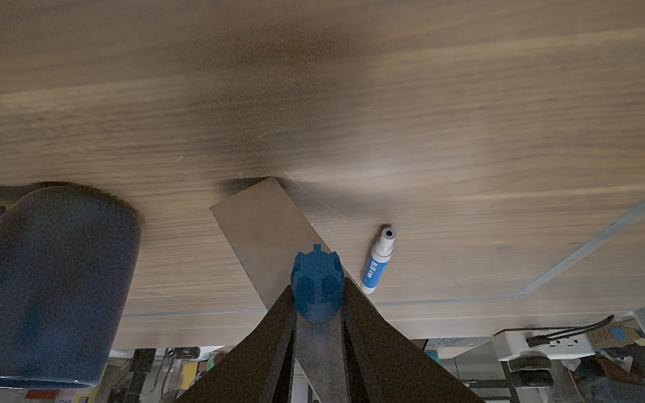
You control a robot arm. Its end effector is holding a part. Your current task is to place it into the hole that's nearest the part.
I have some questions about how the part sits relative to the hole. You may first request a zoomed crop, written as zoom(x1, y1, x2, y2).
zoom(230, 220, 390, 380)
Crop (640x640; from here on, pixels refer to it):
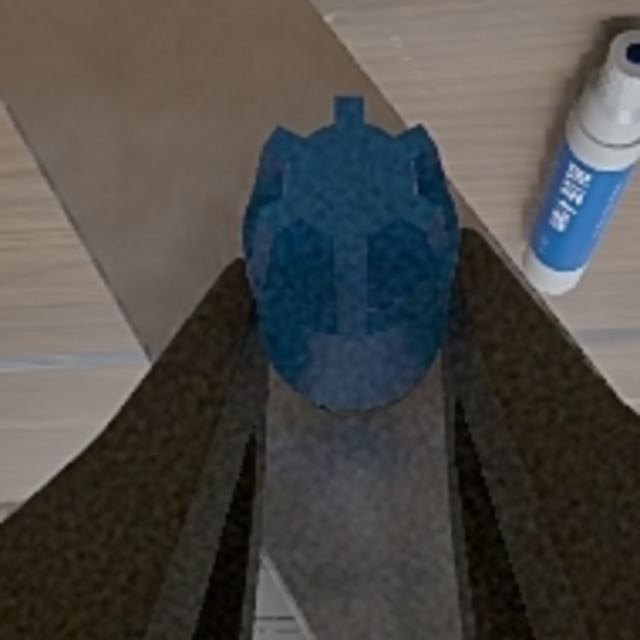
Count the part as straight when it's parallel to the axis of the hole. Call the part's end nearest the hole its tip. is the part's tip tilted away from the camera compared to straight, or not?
no
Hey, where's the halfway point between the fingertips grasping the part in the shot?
(354, 293)
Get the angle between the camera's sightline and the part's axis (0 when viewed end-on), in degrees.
21.2
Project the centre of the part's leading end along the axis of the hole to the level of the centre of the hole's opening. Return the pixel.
(352, 382)
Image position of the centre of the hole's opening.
(354, 326)
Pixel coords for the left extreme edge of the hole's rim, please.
(269, 326)
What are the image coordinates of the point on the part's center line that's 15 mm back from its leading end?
(351, 250)
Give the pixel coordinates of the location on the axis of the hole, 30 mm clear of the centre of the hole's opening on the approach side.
(354, 233)
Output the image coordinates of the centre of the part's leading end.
(352, 316)
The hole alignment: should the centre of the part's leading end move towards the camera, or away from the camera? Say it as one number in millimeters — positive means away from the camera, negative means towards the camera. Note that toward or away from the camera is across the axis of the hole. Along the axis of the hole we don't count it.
+6.2
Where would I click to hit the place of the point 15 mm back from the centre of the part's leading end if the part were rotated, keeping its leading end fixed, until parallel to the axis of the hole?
(352, 263)
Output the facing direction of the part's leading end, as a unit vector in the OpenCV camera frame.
[-0.01, 0.64, 0.77]
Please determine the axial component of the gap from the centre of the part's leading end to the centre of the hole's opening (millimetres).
24.4
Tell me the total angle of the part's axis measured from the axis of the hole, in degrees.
4.3
